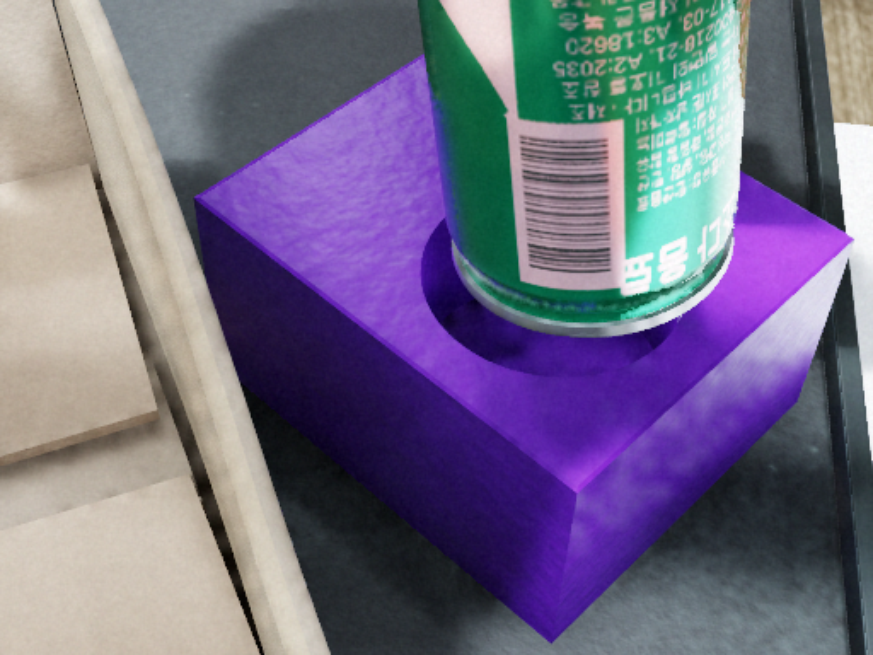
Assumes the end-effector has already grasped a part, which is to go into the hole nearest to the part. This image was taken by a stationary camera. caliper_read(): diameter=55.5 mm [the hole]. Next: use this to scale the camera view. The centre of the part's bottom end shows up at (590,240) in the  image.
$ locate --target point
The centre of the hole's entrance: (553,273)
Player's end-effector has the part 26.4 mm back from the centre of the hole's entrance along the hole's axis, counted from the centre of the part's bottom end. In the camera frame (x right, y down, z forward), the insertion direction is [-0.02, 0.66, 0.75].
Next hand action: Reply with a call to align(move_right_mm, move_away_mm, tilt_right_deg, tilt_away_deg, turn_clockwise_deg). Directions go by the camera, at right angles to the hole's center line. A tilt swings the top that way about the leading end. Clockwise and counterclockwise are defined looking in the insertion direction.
align(-6.3, 15.5, 8, -3, 0)
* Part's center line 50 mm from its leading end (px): (582,5)
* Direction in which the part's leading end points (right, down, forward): [0.10, 0.71, 0.70]
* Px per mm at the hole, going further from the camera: 3.5
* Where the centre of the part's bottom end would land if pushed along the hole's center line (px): (576,333)
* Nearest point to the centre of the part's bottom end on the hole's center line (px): (565,179)
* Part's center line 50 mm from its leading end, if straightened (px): (624,17)
